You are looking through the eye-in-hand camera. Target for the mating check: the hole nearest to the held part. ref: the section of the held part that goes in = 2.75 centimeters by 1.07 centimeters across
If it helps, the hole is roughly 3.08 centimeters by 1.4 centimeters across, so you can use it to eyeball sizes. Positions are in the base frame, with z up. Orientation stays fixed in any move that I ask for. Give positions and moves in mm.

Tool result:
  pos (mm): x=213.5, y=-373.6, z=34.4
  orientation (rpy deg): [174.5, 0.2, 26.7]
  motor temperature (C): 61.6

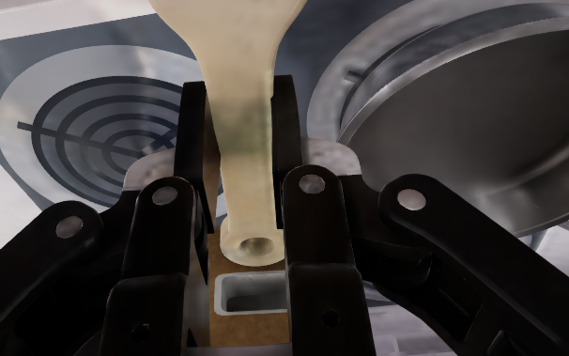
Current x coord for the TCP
213.5 mm
